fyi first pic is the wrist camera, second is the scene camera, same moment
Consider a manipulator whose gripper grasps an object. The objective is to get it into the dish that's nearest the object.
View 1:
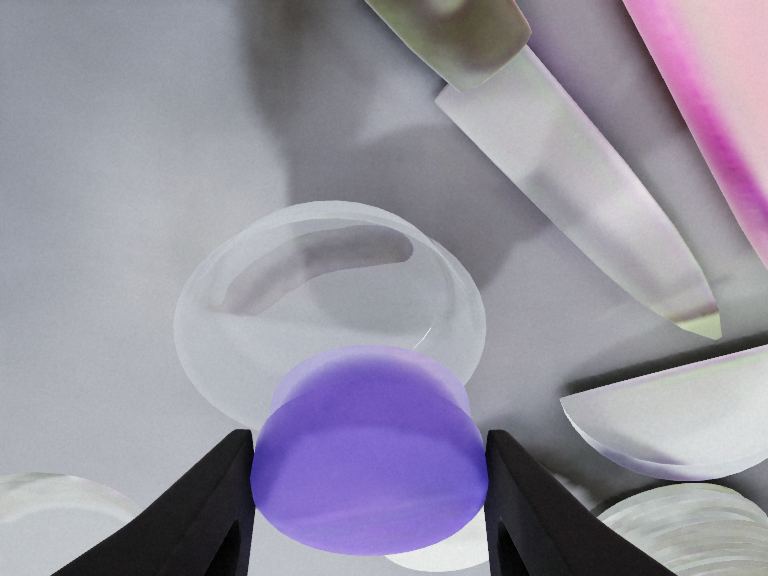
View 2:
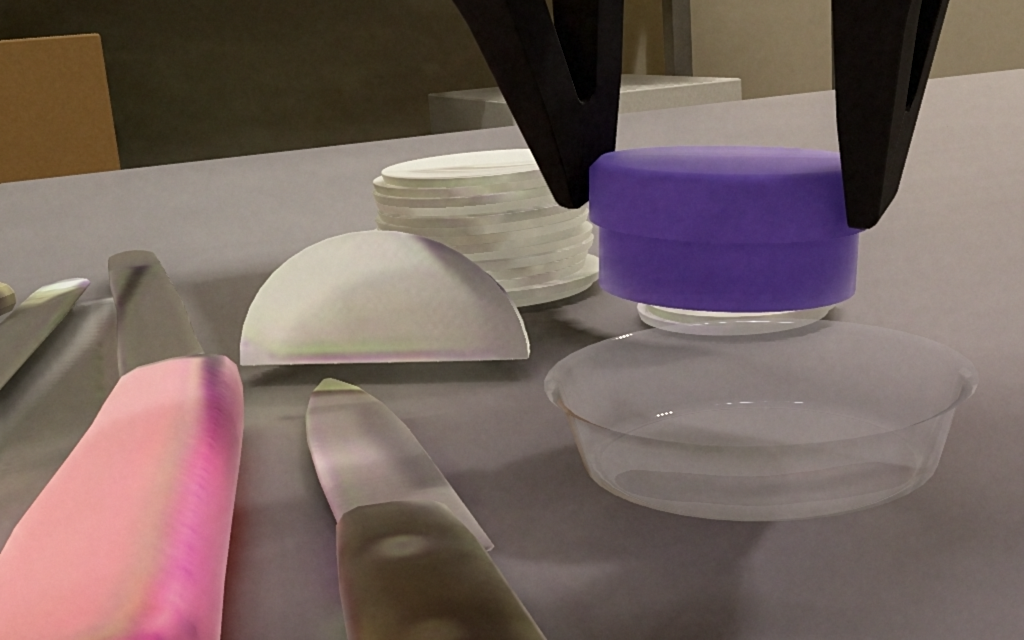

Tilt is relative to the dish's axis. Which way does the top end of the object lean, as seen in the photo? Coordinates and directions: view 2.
Right
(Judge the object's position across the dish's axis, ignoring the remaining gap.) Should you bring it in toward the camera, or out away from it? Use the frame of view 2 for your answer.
In toward the camera
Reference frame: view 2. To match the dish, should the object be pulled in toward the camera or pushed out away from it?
Pulled in
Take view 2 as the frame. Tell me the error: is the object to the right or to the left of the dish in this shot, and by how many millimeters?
To the left, 3.8 millimeters
